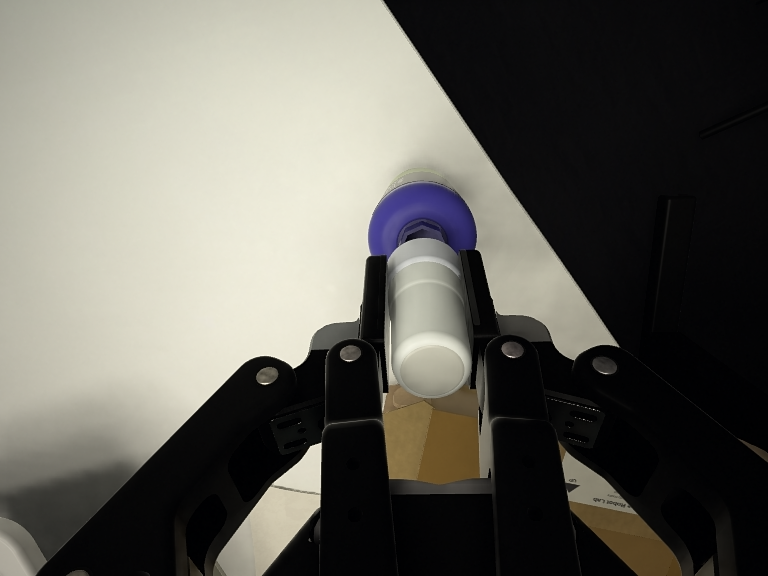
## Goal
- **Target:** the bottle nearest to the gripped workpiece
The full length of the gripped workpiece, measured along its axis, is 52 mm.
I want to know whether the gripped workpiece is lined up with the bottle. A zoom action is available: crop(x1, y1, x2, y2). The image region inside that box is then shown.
crop(300, 170, 530, 400)
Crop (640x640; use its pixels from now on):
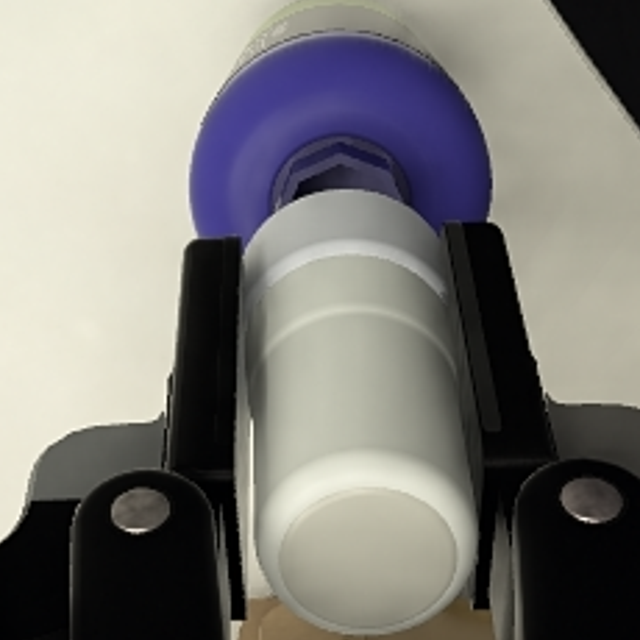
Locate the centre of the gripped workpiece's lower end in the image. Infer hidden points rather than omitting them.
(343, 285)
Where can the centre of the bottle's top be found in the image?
(341, 222)
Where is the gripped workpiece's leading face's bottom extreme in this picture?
(340, 376)
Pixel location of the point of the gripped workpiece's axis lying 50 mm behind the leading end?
(367, 550)
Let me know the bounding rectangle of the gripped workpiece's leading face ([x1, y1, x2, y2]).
[237, 187, 449, 376]
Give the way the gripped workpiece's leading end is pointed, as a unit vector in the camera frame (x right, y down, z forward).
[0.03, -0.48, 0.88]
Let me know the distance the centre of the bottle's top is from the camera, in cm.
19.5 cm
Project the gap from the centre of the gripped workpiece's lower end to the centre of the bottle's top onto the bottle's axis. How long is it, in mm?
Unclear when looking along the axis: roughly 30 to 50 mm. A look from the side would settle it.
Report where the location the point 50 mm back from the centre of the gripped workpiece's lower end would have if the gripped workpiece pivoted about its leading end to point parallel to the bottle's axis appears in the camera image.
(353, 444)
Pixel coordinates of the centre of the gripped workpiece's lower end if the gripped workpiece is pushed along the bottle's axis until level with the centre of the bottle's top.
(339, 217)
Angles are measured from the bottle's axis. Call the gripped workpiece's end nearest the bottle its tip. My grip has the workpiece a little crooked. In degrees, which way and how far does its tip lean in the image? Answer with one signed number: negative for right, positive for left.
2°
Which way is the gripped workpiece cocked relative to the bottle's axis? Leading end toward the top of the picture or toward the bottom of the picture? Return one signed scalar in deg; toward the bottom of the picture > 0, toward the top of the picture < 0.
-12
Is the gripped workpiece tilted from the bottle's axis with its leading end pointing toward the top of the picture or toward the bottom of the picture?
up
